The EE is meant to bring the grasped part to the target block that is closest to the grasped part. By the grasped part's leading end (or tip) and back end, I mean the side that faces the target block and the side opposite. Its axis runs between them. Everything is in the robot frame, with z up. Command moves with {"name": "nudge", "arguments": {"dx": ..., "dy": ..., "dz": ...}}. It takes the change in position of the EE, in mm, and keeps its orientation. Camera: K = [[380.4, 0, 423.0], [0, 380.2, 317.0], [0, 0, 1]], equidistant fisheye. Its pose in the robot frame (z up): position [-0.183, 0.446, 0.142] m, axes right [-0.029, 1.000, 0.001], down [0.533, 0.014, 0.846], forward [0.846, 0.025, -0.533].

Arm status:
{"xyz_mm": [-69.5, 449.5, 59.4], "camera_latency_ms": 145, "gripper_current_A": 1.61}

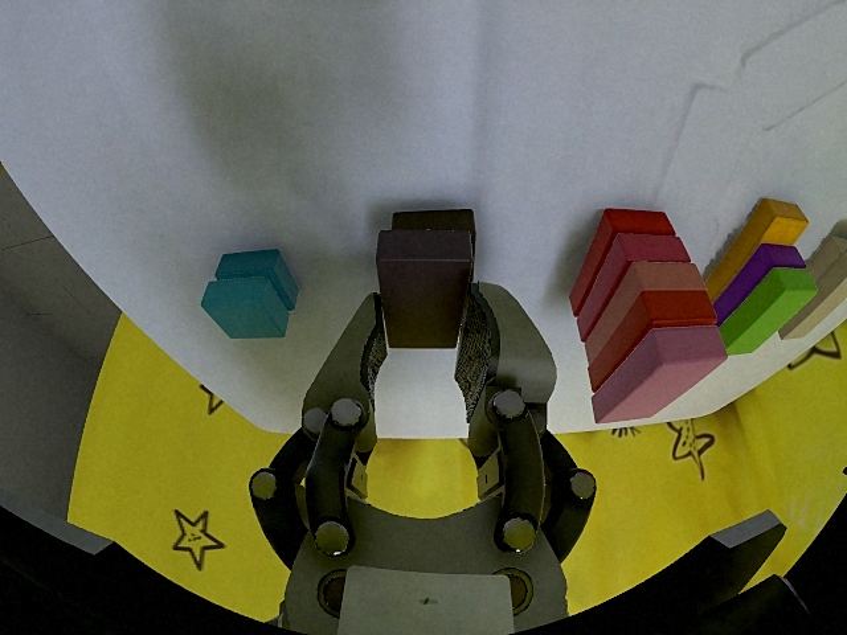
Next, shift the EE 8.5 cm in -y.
{"name": "nudge", "arguments": {"dx": 0.0, "dy": -85.0, "dz": 0.0}}
